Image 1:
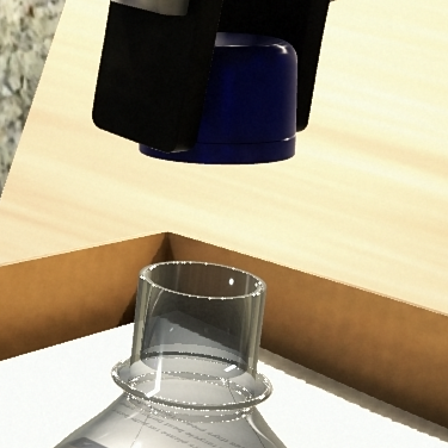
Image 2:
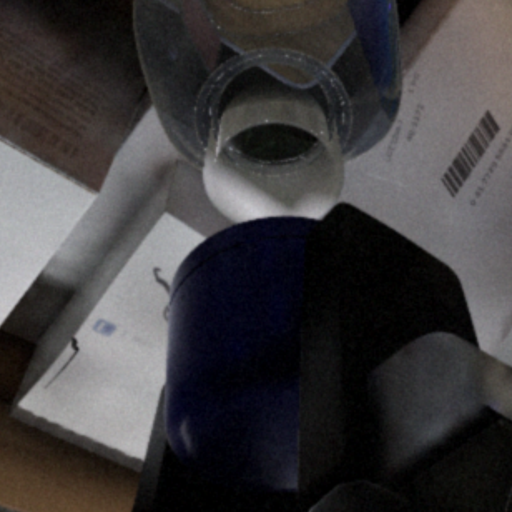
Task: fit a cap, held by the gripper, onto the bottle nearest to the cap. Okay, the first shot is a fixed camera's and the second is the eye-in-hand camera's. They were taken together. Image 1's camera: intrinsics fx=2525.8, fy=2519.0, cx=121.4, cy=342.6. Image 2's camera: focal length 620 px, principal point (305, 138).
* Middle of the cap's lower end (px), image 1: (216, 152)
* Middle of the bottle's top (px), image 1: (202, 280)
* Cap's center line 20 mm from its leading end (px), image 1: (219, 50)
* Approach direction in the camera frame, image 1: [-0.10, 0.94, 0.31]
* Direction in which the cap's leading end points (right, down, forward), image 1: [-0.02, 0.97, 0.23]
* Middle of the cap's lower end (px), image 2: (275, 293)
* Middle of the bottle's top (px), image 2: (274, 177)
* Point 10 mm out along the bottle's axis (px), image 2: (274, 210)
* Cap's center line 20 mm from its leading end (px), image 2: (290, 421)
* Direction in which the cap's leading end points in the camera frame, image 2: [-0.13, -0.56, 0.82]
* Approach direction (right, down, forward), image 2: [-0.05, -0.49, 0.87]
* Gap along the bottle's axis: 25 mm
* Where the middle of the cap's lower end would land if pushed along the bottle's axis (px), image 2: (275, 195)
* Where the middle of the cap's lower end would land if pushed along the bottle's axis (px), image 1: (203, 274)
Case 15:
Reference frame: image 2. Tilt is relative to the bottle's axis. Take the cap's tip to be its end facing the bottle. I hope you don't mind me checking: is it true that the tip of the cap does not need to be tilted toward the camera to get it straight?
Yes
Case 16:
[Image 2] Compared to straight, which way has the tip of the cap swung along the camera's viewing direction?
Toward the camera
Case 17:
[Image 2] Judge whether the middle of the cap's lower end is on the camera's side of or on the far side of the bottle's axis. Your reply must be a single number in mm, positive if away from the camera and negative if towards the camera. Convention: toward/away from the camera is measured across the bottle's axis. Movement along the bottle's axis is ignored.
4
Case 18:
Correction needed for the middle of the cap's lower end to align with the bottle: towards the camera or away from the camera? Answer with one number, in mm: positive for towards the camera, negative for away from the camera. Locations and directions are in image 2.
4
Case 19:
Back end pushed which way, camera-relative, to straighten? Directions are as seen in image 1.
Toward the camera.
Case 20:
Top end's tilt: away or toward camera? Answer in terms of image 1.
away
